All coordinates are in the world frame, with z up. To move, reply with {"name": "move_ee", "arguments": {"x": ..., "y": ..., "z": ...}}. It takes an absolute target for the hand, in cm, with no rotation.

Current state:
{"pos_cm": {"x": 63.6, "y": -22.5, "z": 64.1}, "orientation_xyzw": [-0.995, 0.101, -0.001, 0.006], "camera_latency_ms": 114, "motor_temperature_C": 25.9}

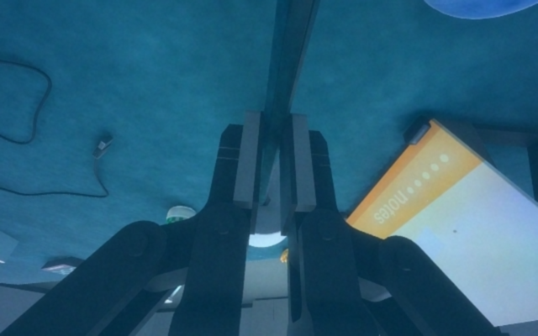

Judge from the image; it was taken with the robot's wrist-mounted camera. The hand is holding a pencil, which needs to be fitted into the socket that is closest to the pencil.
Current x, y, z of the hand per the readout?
{"x": 63.6, "y": -22.5, "z": 64.1}
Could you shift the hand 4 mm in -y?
{"name": "move_ee", "arguments": {"x": 63.6, "y": -22.9, "z": 64.1}}
